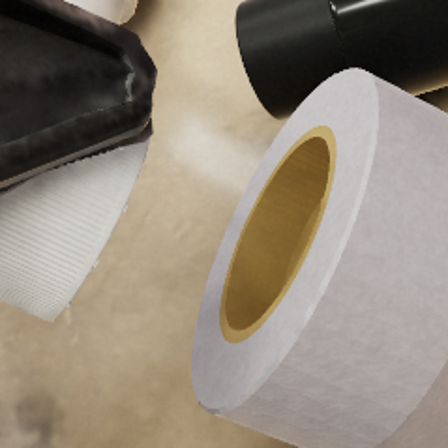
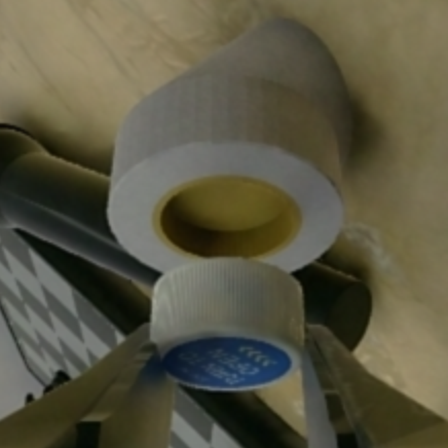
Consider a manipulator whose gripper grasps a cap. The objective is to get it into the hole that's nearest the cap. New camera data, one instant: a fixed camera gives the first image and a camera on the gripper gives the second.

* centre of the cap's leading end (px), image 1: (100, 220)
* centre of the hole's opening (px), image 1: (275, 231)
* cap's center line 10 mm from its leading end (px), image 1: (33, 188)
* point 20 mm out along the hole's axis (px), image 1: (154, 176)
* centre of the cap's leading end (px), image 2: (228, 294)
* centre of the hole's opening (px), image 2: (227, 223)
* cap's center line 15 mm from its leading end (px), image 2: (227, 363)
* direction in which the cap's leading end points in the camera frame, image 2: [-0.01, -0.85, 0.53]
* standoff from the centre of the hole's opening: 25 mm
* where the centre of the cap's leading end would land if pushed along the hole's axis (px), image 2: (228, 199)
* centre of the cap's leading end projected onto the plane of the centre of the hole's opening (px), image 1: (256, 287)
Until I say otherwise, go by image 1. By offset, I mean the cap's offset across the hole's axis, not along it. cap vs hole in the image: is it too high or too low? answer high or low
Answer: low
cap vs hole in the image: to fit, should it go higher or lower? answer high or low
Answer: high
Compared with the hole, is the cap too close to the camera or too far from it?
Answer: Too close
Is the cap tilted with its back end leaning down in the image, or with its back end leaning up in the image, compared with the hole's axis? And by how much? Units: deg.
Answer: up, 2 degrees
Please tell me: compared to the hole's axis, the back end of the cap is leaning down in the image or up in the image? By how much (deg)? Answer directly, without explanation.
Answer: up, 2 degrees
